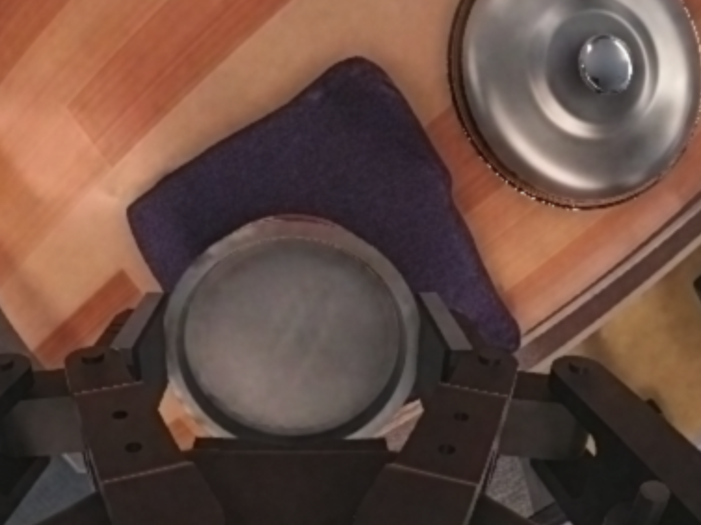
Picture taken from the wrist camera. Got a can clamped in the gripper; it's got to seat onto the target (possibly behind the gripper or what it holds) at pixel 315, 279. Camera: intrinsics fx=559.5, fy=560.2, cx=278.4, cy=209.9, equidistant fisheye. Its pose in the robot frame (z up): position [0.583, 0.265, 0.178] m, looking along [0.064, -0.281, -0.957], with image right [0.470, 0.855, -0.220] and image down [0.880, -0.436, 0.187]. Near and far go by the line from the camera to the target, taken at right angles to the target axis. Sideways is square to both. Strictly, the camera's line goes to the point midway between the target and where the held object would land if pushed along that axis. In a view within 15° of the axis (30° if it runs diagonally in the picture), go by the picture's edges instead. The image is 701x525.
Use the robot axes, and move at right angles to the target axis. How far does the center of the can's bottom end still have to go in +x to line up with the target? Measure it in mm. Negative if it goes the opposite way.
-5

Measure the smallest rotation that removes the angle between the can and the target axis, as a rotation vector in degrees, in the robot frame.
[11, -3, 0]

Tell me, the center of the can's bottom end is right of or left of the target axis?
left

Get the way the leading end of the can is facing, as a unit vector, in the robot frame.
[-0.05, -0.19, -0.98]

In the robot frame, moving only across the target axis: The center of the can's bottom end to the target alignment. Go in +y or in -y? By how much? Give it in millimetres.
9 mm +y

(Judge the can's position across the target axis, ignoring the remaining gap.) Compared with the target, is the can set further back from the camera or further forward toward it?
Further back

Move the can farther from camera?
No

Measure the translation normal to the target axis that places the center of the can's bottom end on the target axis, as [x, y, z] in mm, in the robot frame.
[-4.6, 8.6, 0.0]

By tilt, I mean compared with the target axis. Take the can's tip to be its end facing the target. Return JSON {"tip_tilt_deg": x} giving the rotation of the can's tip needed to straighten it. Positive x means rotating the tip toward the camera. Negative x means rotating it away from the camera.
{"tip_tilt_deg": 7.3}

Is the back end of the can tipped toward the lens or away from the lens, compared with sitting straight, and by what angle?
Toward the lens, 7.3°

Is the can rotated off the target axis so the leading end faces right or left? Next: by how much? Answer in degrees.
8.4 deg left

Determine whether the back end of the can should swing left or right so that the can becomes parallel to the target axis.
left

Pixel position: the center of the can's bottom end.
(292, 313)

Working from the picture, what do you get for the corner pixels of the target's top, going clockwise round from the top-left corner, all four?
(110, 197), (378, 43), (527, 357), (261, 459)

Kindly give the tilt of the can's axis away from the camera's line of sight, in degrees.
18.7

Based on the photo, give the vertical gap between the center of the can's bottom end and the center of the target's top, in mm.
10

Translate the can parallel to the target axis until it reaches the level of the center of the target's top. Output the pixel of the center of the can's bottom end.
(298, 302)

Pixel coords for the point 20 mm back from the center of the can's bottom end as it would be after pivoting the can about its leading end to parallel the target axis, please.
(277, 339)

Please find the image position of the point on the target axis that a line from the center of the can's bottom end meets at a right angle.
(309, 289)

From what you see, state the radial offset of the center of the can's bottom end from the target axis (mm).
10
